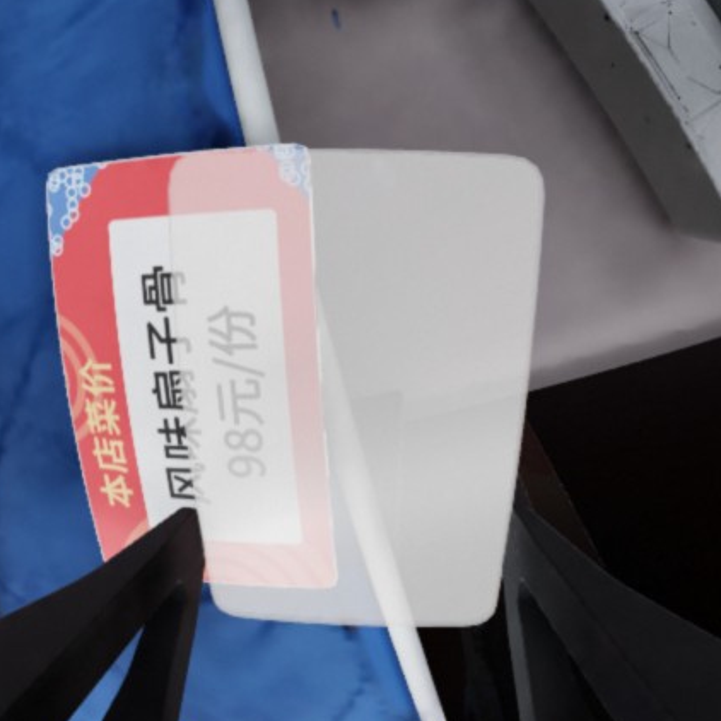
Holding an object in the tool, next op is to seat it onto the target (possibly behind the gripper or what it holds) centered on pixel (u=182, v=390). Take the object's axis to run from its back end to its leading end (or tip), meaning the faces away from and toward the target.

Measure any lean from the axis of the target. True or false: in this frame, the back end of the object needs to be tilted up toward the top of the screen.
True

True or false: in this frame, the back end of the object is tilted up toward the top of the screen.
False

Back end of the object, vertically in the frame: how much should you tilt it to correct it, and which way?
6°, up

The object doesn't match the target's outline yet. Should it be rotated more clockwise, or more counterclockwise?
It should be rotated more counterclockwise.

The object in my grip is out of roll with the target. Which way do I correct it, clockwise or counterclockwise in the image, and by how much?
Counterclockwise, by 4°.

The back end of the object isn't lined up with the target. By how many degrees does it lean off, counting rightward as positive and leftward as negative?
+2°

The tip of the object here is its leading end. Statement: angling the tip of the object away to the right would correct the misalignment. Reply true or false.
true

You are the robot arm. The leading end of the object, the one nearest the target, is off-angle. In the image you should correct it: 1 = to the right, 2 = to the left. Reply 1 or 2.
1

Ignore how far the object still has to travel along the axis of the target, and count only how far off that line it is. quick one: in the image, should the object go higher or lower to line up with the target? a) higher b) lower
a

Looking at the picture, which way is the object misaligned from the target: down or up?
Down

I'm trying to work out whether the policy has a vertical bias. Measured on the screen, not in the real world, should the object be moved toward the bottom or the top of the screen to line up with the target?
Top

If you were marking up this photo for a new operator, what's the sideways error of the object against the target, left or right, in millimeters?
Right, 32.9 mm

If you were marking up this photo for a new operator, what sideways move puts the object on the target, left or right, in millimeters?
Left, 32.9 mm

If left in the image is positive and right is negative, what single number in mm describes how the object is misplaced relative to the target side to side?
-32.9 mm
